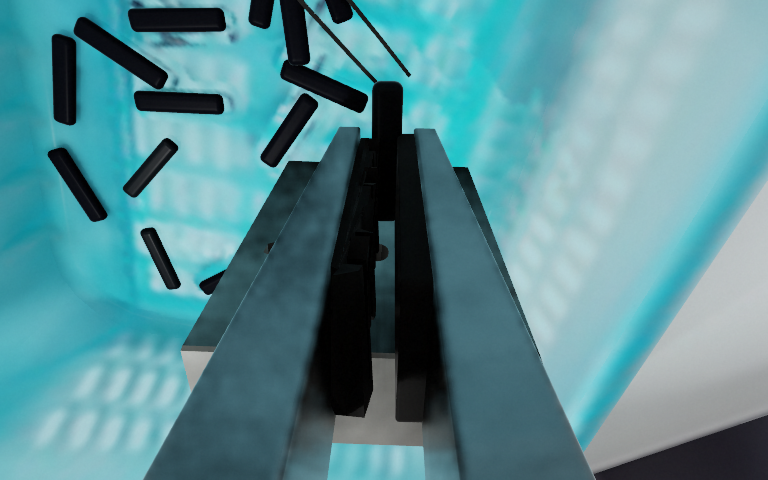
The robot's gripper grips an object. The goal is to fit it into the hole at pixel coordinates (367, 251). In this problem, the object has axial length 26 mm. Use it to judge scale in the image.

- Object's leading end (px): [385, 219]
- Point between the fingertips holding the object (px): [385, 181]
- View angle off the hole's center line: 59 deg
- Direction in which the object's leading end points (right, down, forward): [-0.02, 0.86, 0.50]
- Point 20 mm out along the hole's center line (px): [369, 166]
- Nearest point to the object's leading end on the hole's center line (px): [368, 203]
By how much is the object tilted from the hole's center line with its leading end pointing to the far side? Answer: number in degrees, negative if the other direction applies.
0
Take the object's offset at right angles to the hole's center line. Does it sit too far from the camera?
No.
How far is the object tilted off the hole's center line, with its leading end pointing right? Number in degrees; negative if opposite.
1
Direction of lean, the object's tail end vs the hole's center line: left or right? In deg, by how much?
1 deg left
